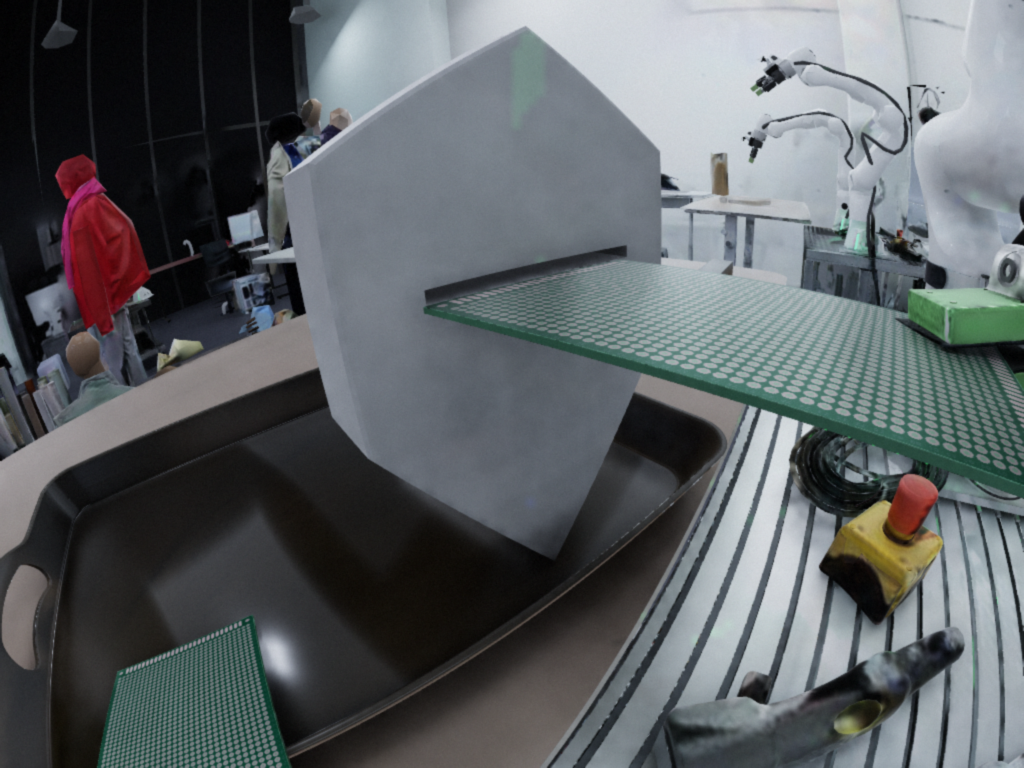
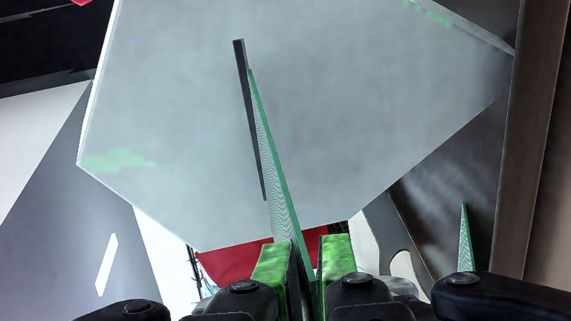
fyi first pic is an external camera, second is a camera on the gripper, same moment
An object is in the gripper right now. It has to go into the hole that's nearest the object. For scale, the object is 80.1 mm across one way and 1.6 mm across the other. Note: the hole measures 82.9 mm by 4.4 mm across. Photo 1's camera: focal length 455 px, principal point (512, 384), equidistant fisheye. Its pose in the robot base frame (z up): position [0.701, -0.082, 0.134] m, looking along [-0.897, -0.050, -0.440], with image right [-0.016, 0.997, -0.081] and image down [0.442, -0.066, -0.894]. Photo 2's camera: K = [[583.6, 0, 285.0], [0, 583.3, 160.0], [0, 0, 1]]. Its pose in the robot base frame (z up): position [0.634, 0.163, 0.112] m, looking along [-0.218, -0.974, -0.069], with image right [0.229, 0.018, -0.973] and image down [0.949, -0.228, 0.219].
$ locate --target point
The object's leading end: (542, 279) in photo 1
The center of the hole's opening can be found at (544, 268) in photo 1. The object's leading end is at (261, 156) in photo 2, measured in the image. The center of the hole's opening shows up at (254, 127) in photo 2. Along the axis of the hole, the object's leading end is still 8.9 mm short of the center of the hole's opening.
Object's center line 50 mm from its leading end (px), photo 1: (711, 308)
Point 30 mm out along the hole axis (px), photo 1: (622, 282)
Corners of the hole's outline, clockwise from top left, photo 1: (424, 290), (626, 245), (626, 256), (426, 307)
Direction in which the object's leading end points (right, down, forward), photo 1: [-0.69, -0.26, 0.67]
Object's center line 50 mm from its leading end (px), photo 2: (280, 227)
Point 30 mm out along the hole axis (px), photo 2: (265, 169)
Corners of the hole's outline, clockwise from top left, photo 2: (232, 40), (243, 38), (273, 199), (263, 201)
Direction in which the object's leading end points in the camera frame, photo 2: [-0.17, -0.51, 0.84]
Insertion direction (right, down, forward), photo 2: [-0.19, -0.58, 0.79]
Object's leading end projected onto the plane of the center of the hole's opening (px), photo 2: (258, 144)
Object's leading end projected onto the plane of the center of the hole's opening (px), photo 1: (522, 275)
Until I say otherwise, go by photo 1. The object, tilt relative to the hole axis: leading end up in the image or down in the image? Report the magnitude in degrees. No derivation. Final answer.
Down, 2°
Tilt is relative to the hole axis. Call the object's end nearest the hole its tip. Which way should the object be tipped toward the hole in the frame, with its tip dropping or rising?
rising
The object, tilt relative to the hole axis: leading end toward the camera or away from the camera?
Toward
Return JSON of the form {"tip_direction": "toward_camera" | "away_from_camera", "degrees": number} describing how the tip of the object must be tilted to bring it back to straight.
{"tip_direction": "away_from_camera", "degrees": 5}
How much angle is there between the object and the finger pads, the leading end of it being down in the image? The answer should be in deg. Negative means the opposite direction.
-10
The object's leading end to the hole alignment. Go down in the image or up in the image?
Up
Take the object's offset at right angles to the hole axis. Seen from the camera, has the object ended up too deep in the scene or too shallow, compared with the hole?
Too shallow
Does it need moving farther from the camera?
Yes.
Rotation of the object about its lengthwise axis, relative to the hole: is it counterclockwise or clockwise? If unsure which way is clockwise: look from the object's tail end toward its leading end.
Clockwise
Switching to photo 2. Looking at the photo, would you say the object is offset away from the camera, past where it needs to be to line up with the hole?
Yes
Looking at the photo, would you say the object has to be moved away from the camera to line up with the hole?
No
